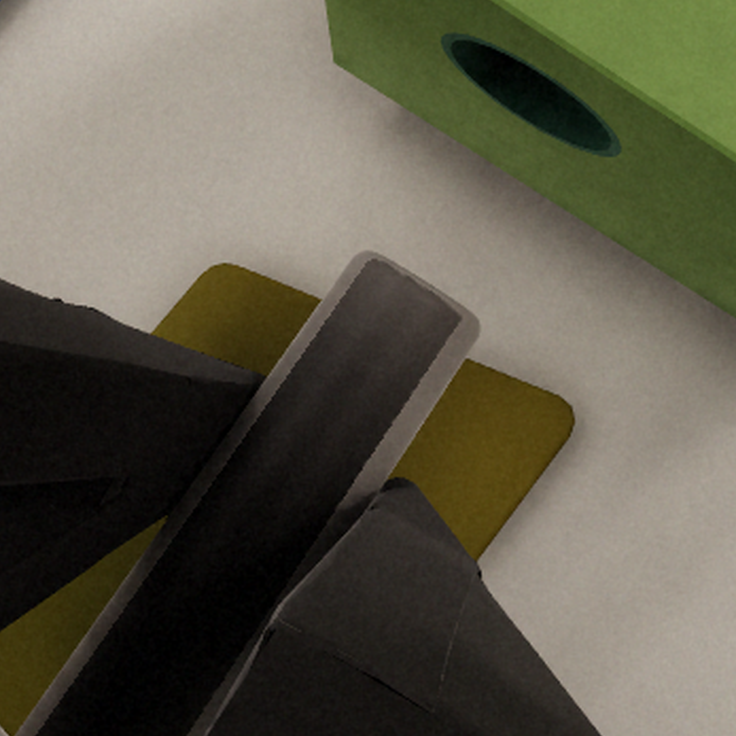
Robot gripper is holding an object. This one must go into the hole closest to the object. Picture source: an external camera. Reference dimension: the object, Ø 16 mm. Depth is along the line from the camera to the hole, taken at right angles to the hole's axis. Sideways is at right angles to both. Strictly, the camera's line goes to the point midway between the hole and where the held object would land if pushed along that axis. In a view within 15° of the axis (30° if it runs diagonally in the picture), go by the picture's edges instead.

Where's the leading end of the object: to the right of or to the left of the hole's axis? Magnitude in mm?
2 mm right

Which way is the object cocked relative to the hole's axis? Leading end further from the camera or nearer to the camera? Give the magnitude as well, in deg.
2° nearer
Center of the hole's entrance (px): (531, 97)
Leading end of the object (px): (425, 283)
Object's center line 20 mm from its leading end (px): (313, 448)
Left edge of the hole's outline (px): (450, 44)
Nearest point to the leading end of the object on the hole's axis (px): (412, 274)
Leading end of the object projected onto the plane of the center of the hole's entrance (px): (542, 108)
